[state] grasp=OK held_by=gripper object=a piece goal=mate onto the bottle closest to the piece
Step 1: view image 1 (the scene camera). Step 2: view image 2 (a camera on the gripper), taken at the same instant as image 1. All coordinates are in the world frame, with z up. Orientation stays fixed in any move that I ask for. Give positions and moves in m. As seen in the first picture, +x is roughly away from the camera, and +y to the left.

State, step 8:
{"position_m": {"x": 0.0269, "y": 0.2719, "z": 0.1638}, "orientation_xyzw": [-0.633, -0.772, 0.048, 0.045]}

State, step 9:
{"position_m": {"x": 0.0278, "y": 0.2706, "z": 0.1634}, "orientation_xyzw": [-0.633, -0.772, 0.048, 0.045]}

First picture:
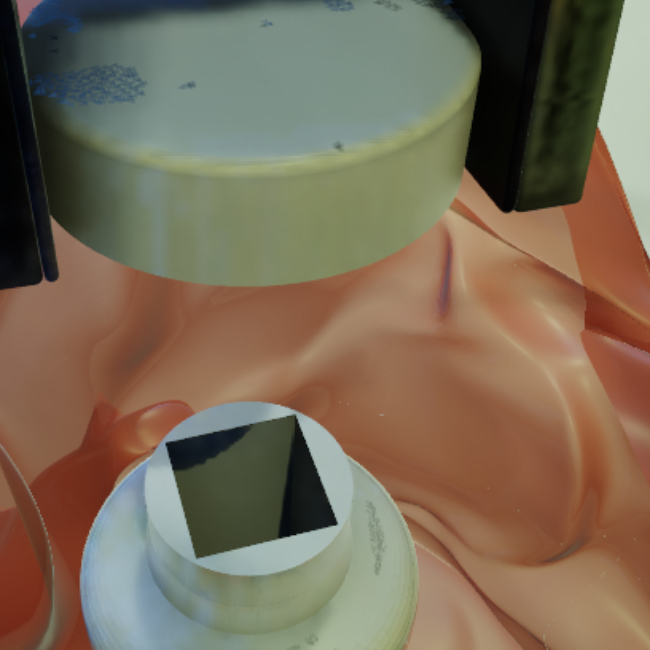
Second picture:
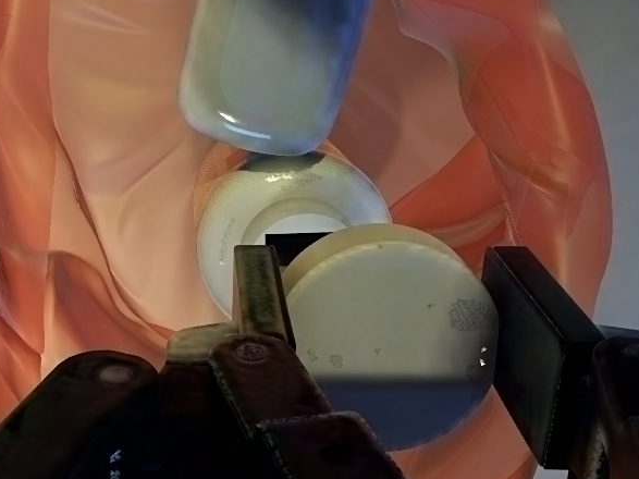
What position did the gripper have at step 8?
{"x": 0.0269, "y": 0.2719, "z": 0.1638}
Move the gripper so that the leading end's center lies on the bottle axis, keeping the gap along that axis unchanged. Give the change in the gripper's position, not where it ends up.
{"x": 0.0112, "y": -0.0002, "z": 0.0000}
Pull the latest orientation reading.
[-0.633, -0.772, 0.048, 0.045]
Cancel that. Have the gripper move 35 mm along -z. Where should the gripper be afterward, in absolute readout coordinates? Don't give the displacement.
{"x": 0.0278, "y": 0.2706, "z": 0.1284}
